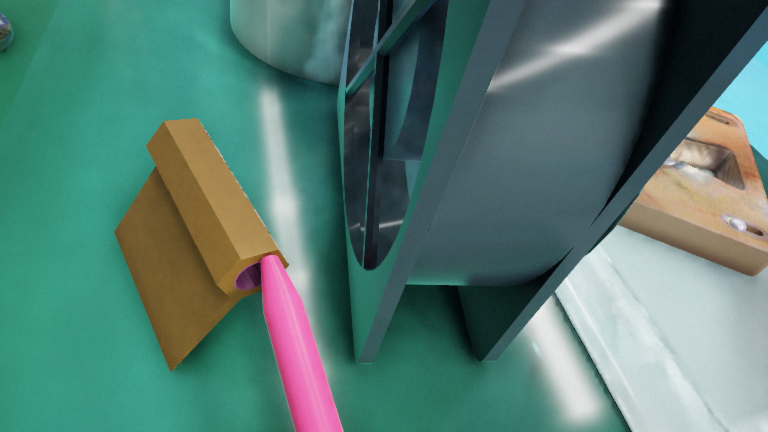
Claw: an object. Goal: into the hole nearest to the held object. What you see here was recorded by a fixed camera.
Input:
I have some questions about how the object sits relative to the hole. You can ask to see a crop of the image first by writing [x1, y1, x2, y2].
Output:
[150, 180, 350, 380]
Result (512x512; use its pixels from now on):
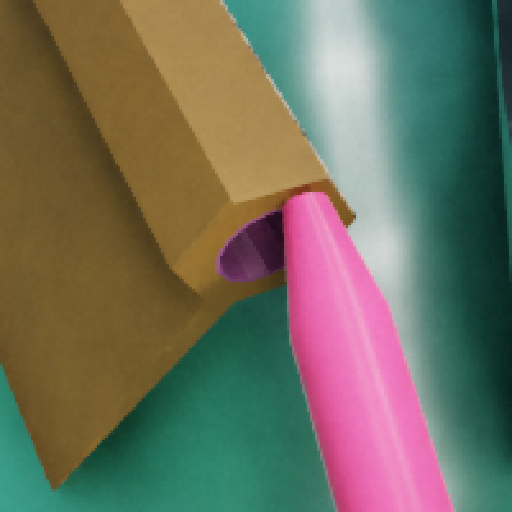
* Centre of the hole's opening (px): (270, 244)
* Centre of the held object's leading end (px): (305, 204)
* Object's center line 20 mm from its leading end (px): (367, 418)
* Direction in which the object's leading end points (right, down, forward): [-0.36, -0.81, 0.47]
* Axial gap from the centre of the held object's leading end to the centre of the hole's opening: 1.0 mm
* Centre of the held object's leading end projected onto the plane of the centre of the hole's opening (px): (300, 195)

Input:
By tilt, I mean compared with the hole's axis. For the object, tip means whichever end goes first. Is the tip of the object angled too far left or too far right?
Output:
Too far right

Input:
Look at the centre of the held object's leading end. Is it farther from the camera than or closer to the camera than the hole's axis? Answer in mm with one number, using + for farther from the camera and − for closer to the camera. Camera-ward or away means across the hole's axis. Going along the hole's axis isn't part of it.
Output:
-4.7

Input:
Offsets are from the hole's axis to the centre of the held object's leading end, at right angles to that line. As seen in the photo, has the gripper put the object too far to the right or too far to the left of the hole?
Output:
It has put it too far to the right.

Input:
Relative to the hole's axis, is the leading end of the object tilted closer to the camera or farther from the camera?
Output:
Closer

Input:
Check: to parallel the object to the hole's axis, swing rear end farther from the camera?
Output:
No
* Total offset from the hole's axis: 6.4 mm
